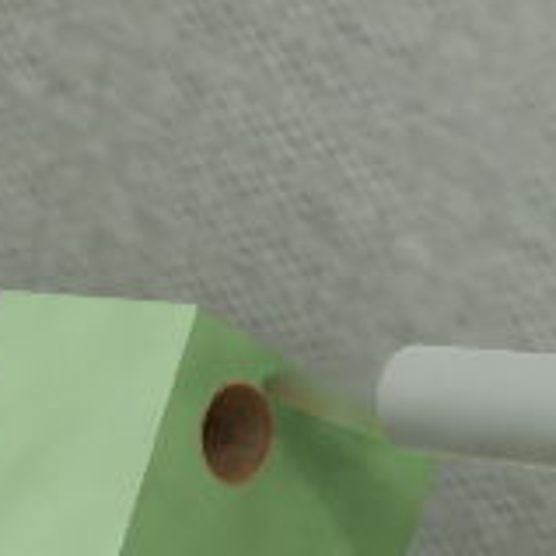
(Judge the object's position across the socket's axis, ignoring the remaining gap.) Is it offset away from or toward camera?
Away

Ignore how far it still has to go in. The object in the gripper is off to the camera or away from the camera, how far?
Away from the camera, 1.2 mm.

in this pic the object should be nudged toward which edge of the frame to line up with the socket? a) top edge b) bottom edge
b

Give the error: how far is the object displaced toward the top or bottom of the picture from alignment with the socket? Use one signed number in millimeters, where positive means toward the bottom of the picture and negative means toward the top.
-5.1 mm

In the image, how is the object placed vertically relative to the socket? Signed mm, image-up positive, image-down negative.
+5.1 mm
